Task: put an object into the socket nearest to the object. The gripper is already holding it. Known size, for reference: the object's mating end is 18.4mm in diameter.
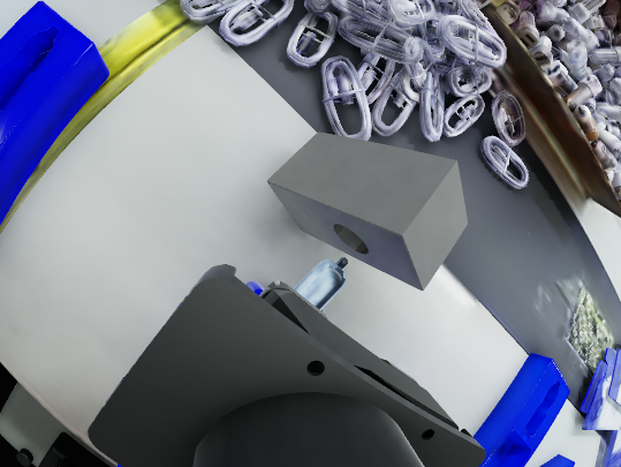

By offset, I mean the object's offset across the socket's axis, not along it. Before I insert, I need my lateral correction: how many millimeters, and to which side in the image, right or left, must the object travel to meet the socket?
4.9 mm, left

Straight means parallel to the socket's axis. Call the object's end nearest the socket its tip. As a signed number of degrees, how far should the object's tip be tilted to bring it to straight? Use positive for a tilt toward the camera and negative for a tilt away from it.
-13°

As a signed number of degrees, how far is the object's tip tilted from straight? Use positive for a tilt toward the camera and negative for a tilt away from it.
+13°

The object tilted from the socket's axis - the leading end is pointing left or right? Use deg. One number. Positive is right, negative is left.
4

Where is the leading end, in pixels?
(346, 258)

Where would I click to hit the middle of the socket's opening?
(350, 239)

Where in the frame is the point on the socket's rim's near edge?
(355, 233)

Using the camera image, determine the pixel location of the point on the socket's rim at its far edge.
(346, 244)

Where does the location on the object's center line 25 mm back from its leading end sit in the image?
(314, 292)

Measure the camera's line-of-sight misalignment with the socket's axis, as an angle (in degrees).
72°

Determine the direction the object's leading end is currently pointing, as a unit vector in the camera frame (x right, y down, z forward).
[0.69, -0.71, 0.15]

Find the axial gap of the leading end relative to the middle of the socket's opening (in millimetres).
10.3 mm

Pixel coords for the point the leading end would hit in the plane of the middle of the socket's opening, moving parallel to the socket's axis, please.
(358, 244)

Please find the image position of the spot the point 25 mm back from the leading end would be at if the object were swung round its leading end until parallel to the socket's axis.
(316, 294)

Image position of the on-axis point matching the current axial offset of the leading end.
(339, 253)
